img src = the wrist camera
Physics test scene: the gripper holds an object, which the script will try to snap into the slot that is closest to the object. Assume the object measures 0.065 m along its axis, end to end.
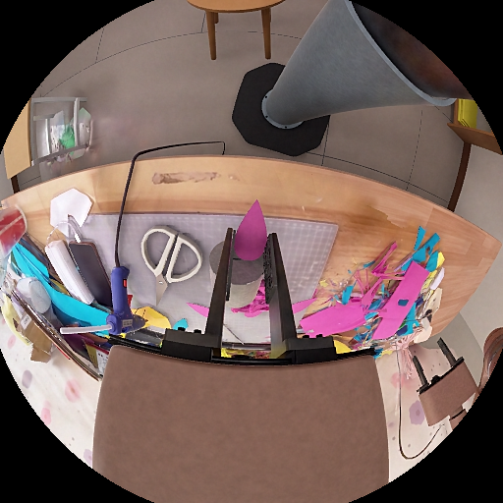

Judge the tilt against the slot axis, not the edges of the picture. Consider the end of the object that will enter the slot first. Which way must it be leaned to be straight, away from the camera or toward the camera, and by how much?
Away from the camera, 1.7°

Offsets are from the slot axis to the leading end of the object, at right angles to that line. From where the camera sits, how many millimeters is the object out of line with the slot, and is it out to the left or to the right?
8.7 mm, to the right

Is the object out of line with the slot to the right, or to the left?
right
